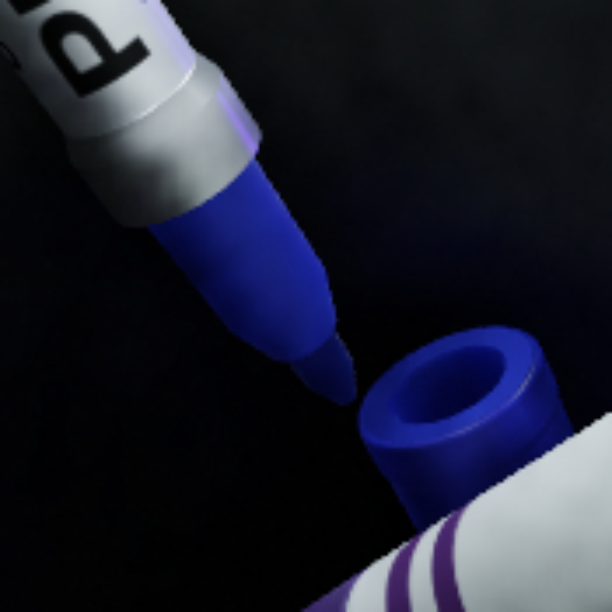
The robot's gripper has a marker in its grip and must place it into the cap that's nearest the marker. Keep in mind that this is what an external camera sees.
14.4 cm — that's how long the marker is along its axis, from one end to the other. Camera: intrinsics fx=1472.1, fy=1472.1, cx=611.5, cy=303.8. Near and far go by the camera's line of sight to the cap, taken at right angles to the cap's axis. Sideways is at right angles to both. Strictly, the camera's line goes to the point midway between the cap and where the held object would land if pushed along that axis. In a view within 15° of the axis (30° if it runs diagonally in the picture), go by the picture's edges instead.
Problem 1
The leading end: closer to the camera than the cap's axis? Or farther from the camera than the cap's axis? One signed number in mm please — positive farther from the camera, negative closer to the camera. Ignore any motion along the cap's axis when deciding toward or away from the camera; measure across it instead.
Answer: -1
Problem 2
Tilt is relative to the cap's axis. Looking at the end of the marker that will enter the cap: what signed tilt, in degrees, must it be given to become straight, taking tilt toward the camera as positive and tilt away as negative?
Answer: 6°
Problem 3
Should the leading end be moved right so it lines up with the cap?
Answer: Yes
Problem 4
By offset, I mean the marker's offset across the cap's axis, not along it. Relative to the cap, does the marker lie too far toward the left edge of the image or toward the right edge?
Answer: It lies too far toward the left edge.
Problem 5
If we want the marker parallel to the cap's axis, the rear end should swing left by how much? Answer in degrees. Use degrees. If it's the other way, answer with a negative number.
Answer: -5
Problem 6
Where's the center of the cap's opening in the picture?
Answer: [447, 383]
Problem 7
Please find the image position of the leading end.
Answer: [348, 398]
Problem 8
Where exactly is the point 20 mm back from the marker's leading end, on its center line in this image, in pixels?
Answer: [209, 204]
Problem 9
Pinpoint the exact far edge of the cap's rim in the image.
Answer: [432, 358]
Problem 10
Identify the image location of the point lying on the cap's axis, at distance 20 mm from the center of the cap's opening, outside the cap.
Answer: [341, 171]
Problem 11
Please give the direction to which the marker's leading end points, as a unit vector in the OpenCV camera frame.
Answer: [0.38, 0.72, 0.59]
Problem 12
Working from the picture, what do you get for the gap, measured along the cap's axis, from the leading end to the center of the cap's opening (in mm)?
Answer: 3
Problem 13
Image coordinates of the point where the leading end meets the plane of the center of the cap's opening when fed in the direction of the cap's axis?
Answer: [365, 431]
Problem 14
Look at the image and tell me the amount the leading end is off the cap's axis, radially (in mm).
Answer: 7
